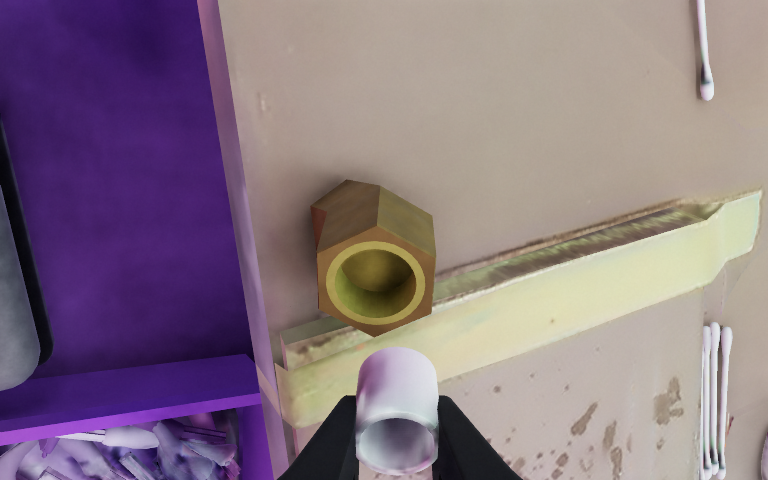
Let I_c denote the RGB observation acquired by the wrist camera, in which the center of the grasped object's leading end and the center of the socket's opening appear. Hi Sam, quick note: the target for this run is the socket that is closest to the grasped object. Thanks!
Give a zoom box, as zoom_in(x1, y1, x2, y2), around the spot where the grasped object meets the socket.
zoom_in(210, 190, 500, 480)
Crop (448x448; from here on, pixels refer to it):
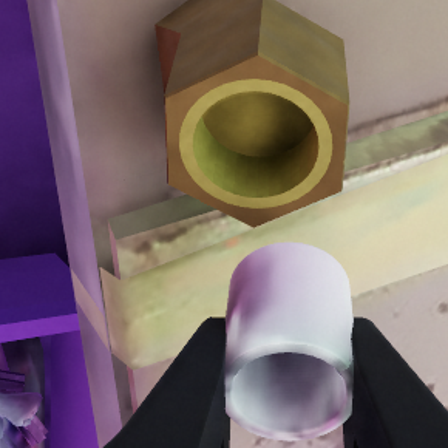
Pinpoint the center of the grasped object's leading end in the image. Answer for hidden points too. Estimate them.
(289, 287)
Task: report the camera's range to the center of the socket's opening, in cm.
12.1 cm
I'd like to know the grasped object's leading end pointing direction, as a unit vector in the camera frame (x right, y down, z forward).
[0.03, -0.49, 0.87]
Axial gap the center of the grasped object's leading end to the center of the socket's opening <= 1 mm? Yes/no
No
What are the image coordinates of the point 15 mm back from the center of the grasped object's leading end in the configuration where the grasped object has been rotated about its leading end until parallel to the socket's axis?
(288, 375)
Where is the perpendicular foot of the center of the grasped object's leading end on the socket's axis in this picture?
(250, 205)
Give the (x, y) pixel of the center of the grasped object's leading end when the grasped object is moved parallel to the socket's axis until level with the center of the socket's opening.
(290, 223)
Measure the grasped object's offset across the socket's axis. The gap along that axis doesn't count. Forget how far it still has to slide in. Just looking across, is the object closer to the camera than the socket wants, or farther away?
farther away
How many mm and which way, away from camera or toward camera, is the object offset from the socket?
13.0 mm away from the camera.
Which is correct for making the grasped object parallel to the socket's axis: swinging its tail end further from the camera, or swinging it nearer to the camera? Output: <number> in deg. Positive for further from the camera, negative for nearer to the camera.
-0.8
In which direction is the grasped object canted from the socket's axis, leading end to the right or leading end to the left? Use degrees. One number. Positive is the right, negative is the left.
-0.3
